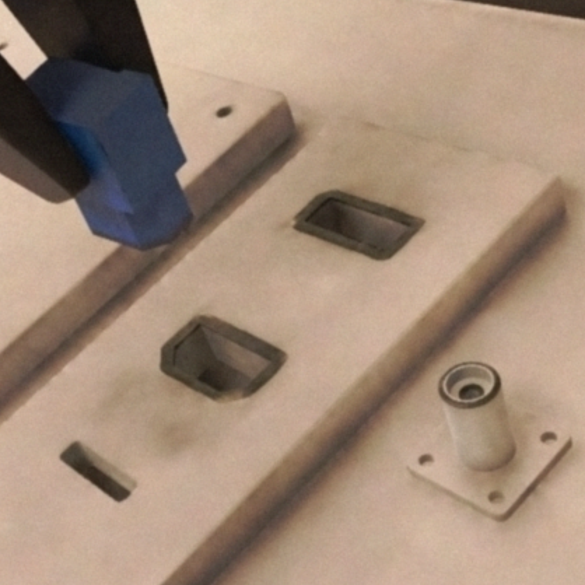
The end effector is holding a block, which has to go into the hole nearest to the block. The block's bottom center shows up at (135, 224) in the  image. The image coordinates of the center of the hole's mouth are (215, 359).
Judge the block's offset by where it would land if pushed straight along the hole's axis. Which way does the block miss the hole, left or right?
left
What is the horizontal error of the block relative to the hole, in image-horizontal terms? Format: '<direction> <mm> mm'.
left 2.2 mm
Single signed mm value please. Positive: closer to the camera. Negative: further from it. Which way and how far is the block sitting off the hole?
-1.5
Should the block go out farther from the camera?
No
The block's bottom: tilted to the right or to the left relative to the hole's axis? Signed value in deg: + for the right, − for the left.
0
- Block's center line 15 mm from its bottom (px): (99, 148)
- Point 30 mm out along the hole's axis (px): (153, 229)
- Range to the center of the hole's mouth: 19.3 cm
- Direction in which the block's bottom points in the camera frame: [0.37, 0.67, 0.64]
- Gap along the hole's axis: 0.0313 m
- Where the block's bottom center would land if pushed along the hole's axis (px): (201, 359)
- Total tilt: 1°
